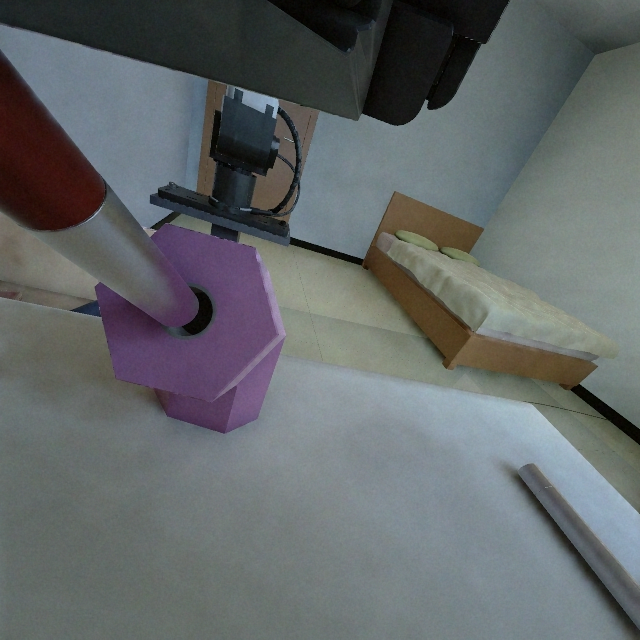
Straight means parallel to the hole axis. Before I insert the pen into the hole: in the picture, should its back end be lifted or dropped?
Dropped
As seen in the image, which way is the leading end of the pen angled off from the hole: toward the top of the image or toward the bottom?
bottom
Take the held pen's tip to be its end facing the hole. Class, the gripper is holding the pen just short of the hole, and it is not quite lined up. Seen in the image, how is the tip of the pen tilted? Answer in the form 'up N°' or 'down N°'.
down 15°
